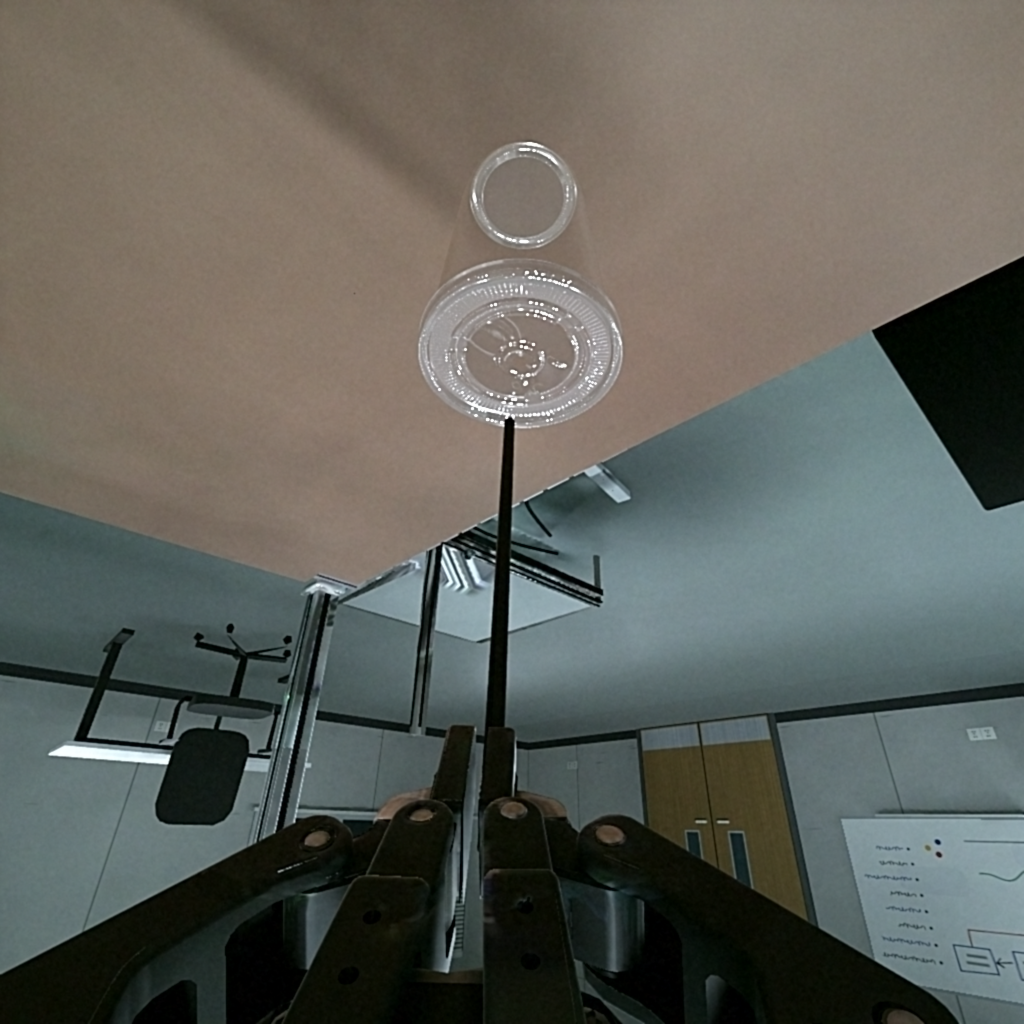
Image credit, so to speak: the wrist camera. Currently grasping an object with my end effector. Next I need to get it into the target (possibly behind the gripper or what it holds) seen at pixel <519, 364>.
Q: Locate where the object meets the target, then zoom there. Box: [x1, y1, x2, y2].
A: [270, 150, 640, 520]
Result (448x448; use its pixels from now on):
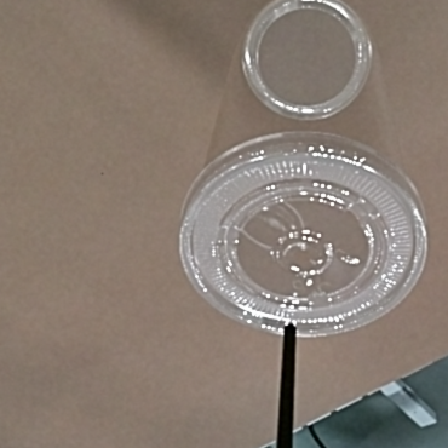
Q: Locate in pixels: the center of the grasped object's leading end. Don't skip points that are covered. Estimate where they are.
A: [290, 329]
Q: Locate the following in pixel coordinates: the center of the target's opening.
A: [302, 259]
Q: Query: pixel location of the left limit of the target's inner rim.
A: [190, 256]
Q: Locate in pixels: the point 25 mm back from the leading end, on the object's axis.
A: [288, 360]
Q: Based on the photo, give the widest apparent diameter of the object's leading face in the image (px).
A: 13
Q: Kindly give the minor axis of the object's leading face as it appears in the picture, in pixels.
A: 12
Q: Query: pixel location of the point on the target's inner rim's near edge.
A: [305, 163]
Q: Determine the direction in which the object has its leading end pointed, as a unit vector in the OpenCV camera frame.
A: [0.02, -0.63, 0.78]
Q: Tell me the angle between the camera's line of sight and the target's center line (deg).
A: 45
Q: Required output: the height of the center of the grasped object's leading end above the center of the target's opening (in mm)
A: 13.3
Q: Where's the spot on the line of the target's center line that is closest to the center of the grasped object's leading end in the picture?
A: [301, 284]
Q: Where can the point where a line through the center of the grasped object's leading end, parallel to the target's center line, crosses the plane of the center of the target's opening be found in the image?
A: [290, 306]
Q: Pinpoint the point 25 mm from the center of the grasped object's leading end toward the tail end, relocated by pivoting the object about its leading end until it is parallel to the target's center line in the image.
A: [288, 376]
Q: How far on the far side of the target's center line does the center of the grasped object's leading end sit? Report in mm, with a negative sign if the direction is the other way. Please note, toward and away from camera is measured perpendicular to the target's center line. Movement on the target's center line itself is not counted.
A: +28.3
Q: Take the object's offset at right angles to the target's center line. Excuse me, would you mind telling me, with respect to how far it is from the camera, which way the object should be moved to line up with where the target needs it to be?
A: Nearer the camera
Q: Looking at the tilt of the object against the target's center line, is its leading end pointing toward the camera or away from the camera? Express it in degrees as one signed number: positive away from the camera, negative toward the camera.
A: +21
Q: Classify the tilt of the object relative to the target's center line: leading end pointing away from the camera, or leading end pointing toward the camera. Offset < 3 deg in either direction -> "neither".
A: Away
